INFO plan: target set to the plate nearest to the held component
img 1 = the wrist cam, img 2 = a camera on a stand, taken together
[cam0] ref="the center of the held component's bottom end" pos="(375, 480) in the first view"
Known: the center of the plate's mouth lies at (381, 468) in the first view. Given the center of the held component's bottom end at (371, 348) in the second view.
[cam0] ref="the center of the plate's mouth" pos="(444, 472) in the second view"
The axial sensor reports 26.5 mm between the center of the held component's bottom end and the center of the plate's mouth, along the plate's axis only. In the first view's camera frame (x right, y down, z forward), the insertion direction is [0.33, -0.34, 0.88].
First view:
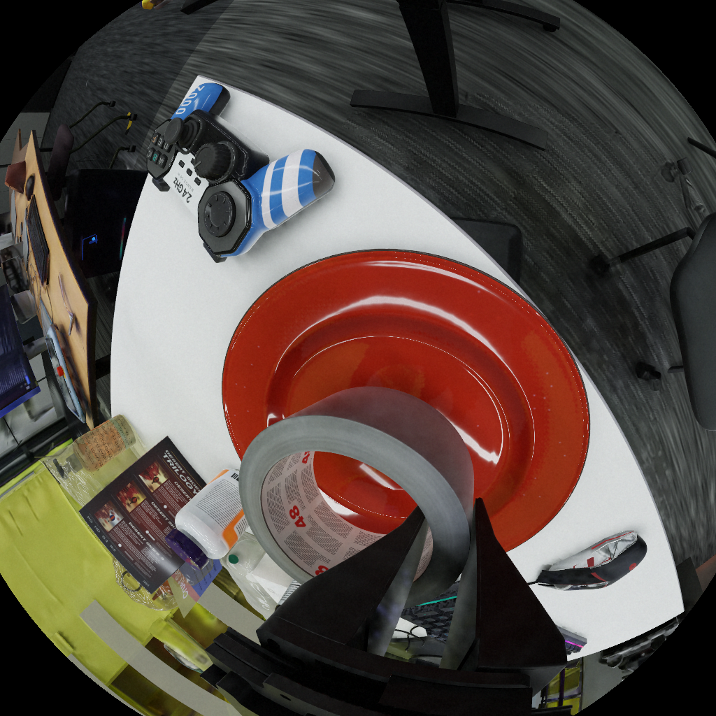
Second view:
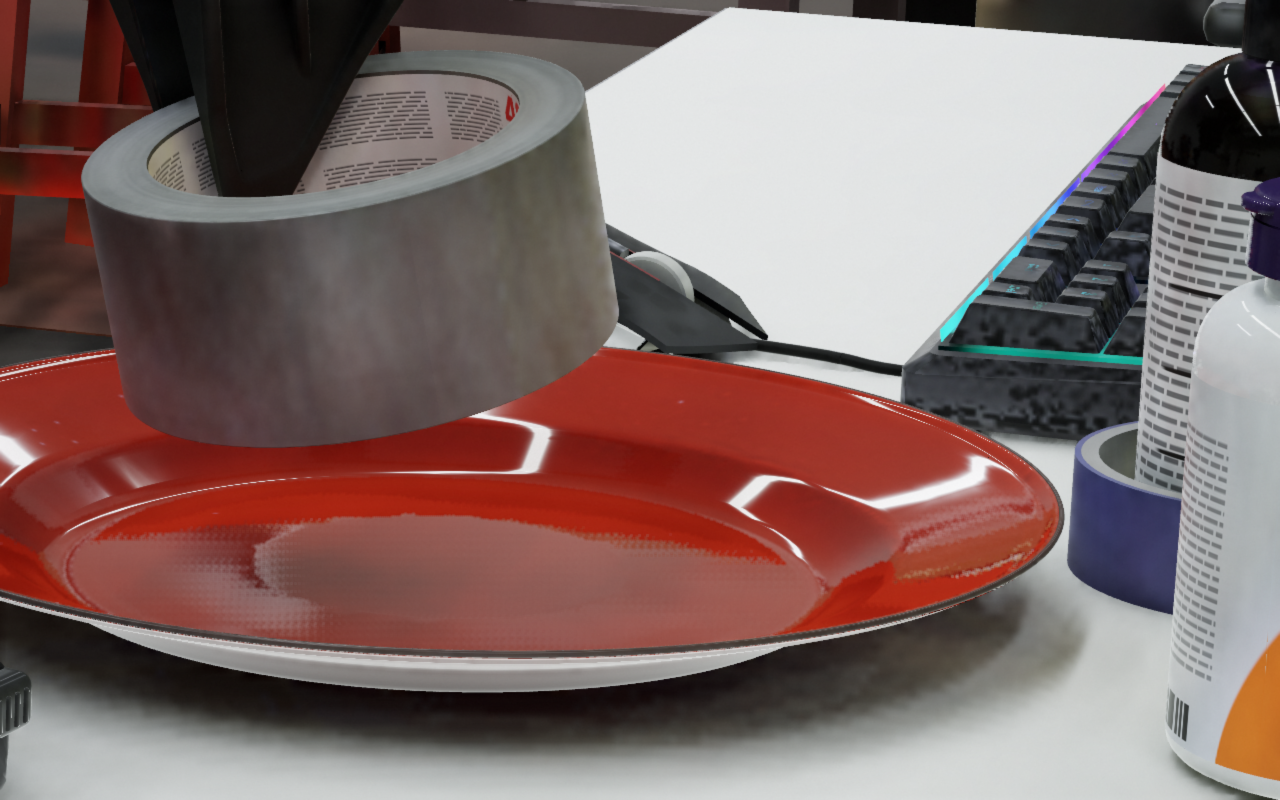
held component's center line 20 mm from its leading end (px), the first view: (362, 500)
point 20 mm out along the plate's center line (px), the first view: (371, 489)
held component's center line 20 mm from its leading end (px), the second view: (355, 258)
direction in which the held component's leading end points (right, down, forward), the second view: [0.15, 0.92, 0.36]
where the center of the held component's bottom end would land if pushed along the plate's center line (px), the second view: (367, 472)
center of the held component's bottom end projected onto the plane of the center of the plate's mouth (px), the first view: (388, 450)

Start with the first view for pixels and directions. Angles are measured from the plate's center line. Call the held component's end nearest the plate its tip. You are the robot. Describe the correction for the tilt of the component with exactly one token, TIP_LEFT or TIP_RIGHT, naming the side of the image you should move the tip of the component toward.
TIP_LEFT

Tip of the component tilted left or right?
Right

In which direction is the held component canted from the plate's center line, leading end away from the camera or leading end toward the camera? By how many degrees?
12° away

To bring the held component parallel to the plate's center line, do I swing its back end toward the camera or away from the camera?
away

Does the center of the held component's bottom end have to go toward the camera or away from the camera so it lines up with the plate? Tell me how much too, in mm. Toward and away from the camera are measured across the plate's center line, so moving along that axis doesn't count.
16 mm away
